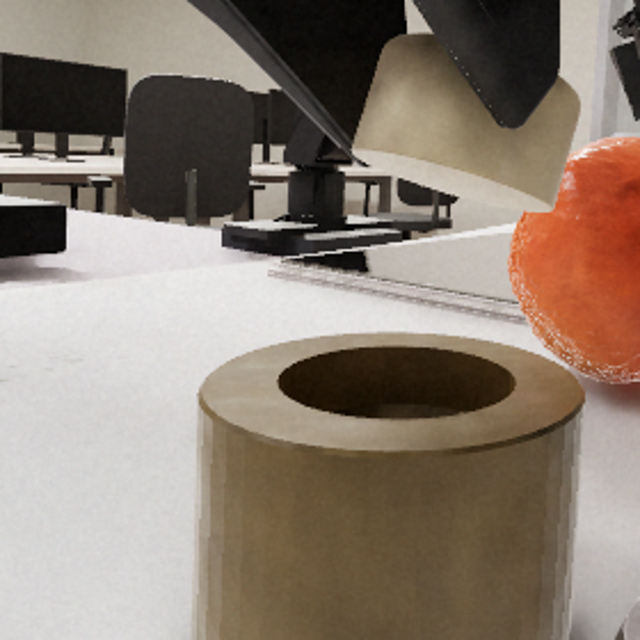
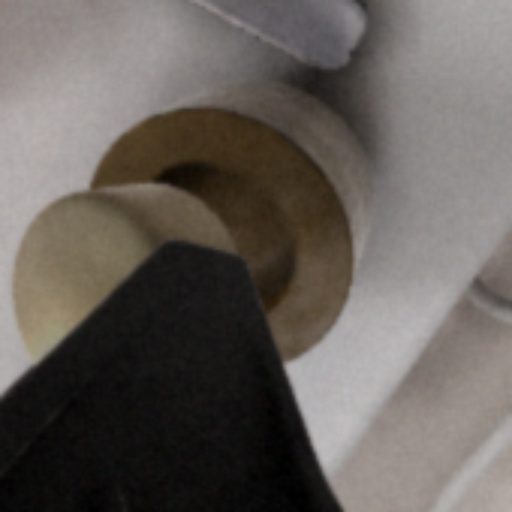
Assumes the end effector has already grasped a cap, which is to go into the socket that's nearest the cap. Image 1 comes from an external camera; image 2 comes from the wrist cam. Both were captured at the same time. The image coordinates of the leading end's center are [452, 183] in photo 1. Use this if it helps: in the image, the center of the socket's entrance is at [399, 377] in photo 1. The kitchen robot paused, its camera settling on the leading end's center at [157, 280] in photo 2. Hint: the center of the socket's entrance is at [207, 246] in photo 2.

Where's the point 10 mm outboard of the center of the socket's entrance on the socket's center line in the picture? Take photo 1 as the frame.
[402, 311]
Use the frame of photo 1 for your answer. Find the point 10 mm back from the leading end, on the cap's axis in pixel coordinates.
[471, 118]
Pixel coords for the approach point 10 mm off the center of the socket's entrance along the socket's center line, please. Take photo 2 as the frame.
[189, 267]
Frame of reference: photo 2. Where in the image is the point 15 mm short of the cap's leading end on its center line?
[95, 301]
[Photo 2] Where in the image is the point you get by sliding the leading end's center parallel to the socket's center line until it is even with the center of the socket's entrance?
[217, 215]
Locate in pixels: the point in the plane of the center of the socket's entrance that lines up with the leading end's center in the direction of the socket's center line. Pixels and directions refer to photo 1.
[442, 384]
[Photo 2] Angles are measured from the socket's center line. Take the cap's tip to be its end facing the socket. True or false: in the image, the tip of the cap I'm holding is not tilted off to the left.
True
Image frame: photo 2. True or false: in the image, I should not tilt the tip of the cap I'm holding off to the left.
False
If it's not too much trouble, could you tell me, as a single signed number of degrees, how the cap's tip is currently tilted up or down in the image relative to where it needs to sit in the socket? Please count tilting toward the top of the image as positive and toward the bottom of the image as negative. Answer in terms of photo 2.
-12°
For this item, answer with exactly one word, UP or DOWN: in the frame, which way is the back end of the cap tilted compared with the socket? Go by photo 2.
UP
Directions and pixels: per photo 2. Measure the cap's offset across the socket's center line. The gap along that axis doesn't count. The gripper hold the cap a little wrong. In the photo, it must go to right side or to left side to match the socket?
Left side
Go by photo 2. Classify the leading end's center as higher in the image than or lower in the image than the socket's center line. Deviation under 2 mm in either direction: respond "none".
higher
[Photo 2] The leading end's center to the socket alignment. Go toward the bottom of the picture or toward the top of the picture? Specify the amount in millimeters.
down, 6.8 mm
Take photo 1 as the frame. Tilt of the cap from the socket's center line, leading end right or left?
left
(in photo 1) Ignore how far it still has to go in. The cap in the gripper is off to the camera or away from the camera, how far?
To the camera, 3.2 mm.
